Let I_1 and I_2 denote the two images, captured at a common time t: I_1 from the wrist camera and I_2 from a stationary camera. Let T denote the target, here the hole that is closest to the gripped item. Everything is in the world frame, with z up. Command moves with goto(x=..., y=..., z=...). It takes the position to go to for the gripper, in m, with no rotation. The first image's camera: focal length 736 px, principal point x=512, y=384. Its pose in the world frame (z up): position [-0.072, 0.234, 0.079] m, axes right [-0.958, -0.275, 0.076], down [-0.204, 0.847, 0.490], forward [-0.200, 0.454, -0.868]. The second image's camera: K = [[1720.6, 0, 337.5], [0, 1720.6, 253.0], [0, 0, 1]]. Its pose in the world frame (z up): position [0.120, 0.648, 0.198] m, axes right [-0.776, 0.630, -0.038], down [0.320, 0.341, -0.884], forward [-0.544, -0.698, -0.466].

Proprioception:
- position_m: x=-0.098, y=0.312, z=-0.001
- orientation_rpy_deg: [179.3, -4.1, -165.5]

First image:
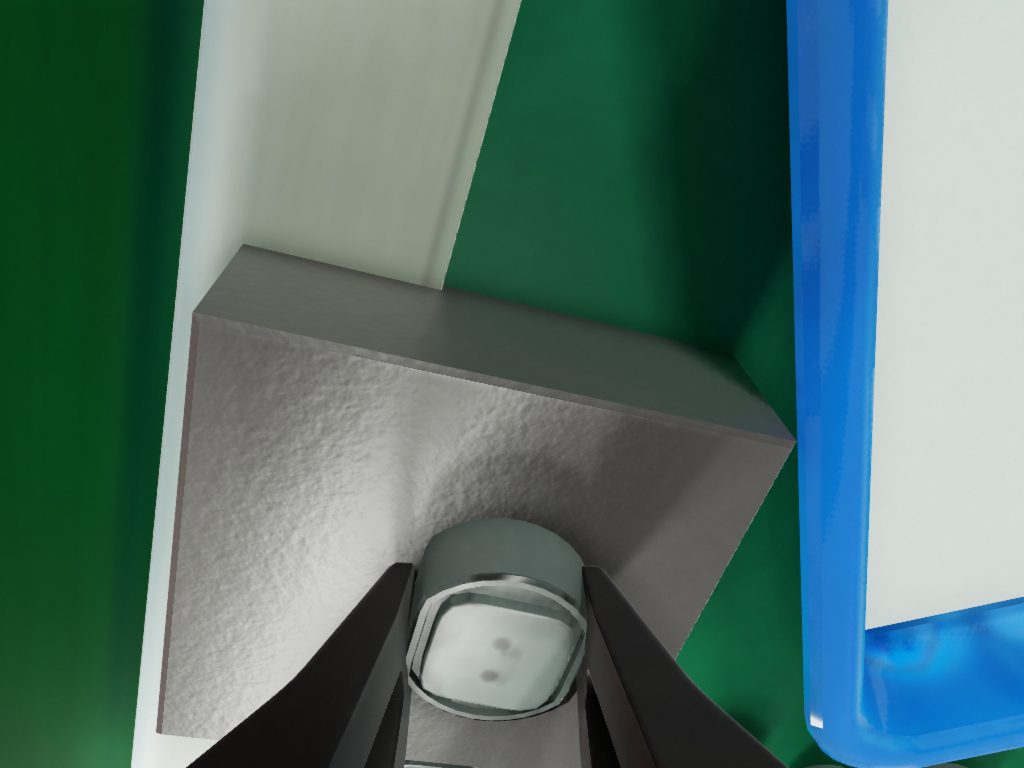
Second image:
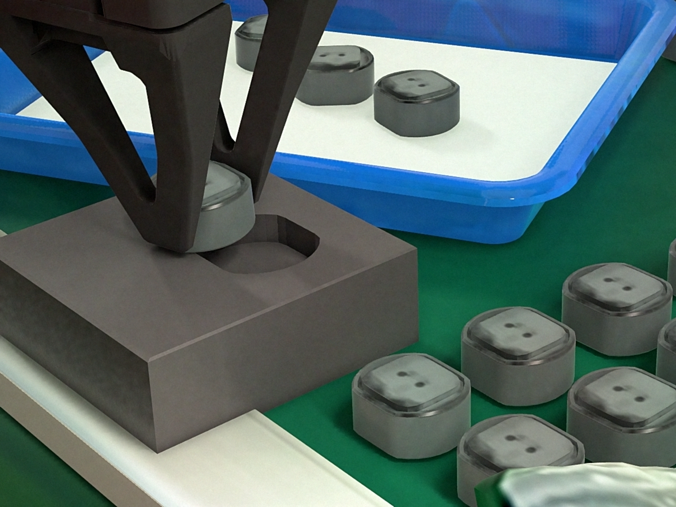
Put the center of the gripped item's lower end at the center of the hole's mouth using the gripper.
goto(x=-0.104, y=0.327, z=-0.002)
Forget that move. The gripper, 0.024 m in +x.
goto(x=-0.074, y=0.312, z=-0.001)
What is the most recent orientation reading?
[179.3, -4.1, -165.5]
